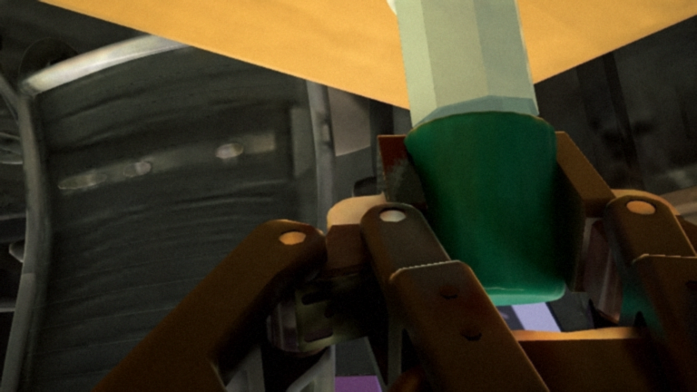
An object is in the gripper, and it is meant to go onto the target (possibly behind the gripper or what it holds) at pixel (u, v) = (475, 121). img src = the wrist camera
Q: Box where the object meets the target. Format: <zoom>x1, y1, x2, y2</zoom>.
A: <zoom>310, 70, 630, 390</zoom>
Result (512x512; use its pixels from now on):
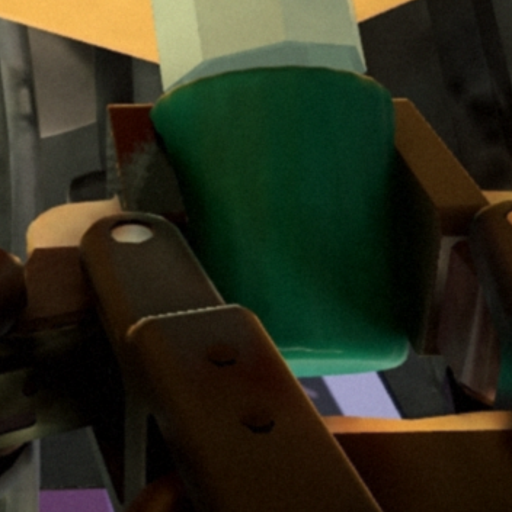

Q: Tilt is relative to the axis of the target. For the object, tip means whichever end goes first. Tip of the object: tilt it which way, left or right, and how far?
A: 6° to the left

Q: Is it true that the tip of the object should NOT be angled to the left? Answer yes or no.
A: no

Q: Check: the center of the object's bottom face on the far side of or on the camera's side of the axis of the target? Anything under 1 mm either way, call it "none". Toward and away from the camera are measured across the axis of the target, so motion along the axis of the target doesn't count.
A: far side

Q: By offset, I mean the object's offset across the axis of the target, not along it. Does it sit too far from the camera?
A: Yes.

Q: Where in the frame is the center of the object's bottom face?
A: (268, 103)

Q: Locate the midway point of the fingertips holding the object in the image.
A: (251, 160)

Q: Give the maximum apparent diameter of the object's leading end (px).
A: 244

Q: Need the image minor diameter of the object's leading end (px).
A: 75

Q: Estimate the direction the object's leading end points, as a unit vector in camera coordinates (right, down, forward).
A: [-0.01, -0.97, 0.23]

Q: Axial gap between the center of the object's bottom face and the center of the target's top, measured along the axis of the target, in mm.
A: 2.3 mm

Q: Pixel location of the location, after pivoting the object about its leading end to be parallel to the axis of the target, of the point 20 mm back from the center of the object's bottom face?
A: (291, 236)

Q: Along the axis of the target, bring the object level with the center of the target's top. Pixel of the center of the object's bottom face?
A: (265, 88)

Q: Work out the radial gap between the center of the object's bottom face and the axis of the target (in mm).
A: 2.6
